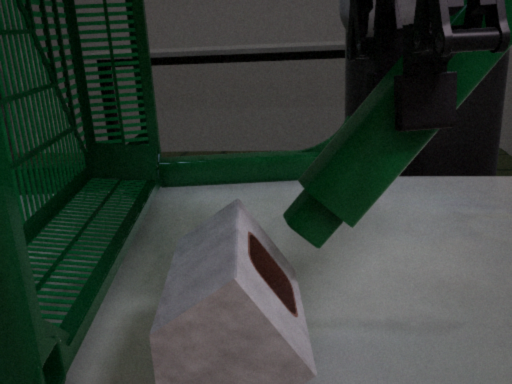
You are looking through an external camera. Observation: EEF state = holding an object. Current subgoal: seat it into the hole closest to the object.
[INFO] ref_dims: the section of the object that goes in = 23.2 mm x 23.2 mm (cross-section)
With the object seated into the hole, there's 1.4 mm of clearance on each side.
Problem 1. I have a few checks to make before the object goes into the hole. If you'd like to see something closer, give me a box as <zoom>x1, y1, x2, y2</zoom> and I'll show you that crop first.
<zoom>170, 84, 470, 384</zoom>
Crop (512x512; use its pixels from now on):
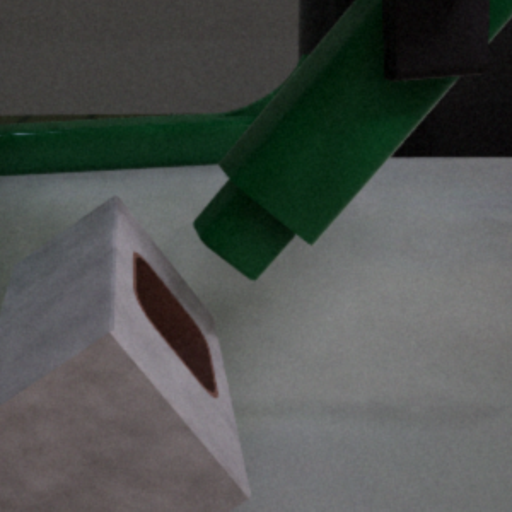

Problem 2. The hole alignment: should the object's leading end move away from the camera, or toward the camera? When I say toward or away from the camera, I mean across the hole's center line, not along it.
toward

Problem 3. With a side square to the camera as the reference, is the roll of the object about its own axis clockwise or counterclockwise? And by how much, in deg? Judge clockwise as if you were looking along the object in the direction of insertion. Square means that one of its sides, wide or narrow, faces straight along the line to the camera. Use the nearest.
20 degrees counterclockwise

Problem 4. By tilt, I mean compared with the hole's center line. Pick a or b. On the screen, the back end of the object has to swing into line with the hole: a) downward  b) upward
a

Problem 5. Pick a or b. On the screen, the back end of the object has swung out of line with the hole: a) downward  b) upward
b

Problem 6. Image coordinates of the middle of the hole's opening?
[174, 322]

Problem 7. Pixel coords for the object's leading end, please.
[222, 252]

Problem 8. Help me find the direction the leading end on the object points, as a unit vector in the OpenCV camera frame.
[-0.63, 0.77, 0.13]

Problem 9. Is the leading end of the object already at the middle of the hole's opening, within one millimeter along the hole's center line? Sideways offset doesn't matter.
no

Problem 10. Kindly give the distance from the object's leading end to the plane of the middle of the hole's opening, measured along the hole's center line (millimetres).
14

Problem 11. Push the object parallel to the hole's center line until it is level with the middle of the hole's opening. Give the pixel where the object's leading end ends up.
[171, 286]

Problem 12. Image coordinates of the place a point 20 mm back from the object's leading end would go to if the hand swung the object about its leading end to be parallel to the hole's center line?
[299, 201]

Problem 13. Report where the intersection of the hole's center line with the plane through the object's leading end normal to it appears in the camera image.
[230, 285]

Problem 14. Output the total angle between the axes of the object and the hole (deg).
16
